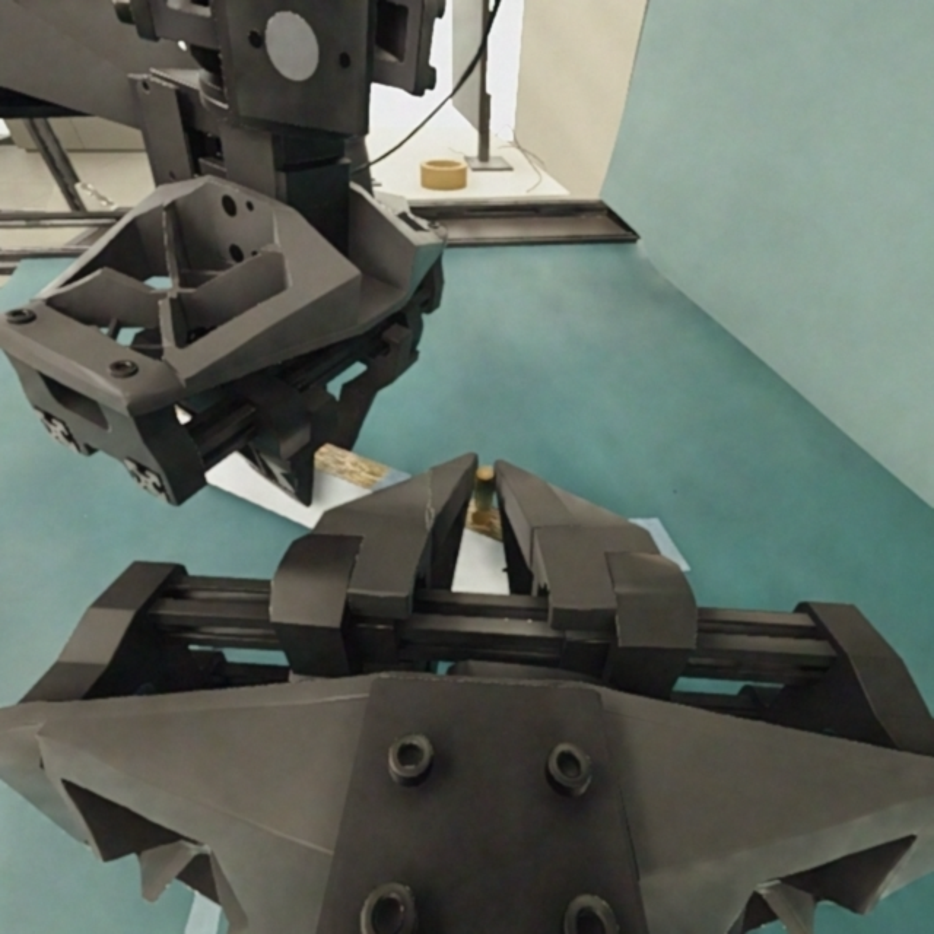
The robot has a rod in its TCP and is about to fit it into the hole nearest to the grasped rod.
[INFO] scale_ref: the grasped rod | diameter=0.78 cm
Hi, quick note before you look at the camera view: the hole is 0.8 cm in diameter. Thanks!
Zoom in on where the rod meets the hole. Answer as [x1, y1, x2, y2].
[380, 420, 530, 570]
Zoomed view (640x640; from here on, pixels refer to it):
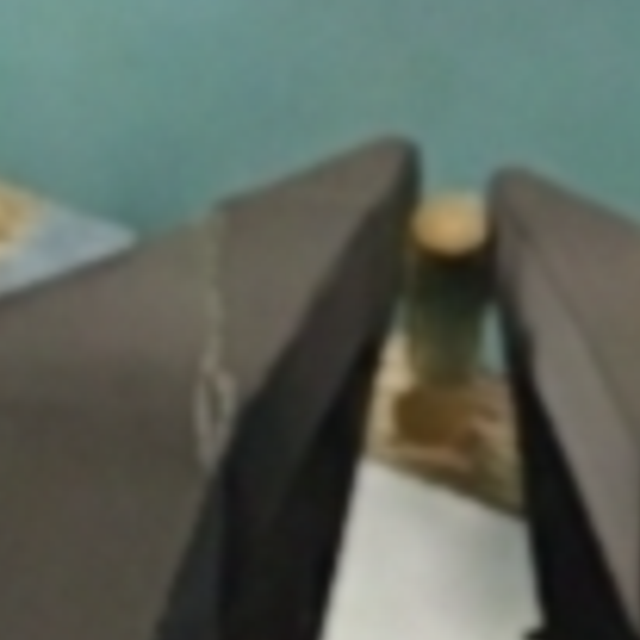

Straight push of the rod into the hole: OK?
Not yet. Swing the rod's tail end 11 degrees further from the camera, pivoting on its leading end. Shift the rod 0.6 mm to the left and 3.3 mm nearer to the camera. Then push it straight in.

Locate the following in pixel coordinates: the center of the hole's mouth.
[431, 415]

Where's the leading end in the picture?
[440, 366]

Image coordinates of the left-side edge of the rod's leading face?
[403, 363]

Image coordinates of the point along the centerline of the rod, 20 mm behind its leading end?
[449, 251]

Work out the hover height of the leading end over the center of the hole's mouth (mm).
3.4 mm

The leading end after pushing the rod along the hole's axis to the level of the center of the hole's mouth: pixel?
[439, 389]

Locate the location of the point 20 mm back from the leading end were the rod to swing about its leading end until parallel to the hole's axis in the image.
[451, 218]

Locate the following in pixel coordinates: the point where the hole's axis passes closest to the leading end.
[432, 392]
